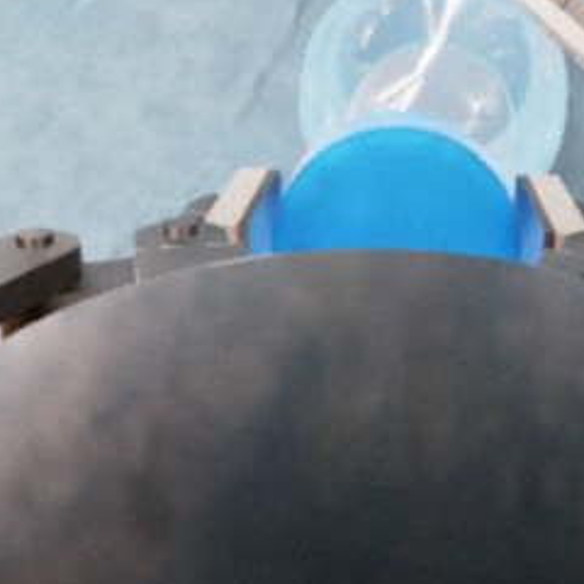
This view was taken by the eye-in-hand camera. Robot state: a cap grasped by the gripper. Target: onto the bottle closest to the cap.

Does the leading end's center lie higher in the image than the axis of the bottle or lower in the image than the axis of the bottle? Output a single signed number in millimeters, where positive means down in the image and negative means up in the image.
+13
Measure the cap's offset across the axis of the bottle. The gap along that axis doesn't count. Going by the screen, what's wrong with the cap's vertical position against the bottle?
It's low
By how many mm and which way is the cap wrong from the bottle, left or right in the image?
6 mm left
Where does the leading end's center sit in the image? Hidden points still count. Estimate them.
(397, 225)
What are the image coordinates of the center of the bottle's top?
(431, 133)
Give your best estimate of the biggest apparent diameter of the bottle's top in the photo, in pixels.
173
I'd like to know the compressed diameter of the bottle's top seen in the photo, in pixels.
168
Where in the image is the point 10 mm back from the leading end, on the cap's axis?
(396, 238)
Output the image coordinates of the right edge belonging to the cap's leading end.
(513, 227)
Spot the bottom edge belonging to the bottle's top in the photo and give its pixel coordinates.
(429, 218)
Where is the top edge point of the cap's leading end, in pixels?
(399, 109)
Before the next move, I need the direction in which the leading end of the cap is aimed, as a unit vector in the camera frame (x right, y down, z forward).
[0.07, -0.25, 0.97]
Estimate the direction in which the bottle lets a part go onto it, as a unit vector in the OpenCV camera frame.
[0.09, -0.25, 0.96]
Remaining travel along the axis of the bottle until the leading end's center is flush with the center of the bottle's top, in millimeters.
Hard to tell from nearly end-on: roughly 11 to 34 mm. A look from the side would help.
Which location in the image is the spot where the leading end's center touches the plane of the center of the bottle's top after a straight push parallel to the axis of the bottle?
(402, 196)
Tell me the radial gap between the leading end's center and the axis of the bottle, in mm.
14
